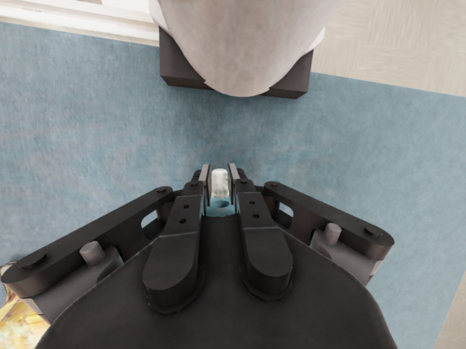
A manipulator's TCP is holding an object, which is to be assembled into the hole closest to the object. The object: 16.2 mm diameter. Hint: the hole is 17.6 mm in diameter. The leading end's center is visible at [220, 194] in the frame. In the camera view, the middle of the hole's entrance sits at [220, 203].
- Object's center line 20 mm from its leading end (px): [219, 173]
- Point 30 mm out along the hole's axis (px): [219, 172]
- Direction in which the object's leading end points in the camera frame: [-0.01, 0.94, 0.33]
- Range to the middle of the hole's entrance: 13.5 cm
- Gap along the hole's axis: 9.0 mm
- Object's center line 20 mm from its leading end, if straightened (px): [219, 173]
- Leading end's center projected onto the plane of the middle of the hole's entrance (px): [220, 203]
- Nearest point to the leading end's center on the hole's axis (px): [220, 194]
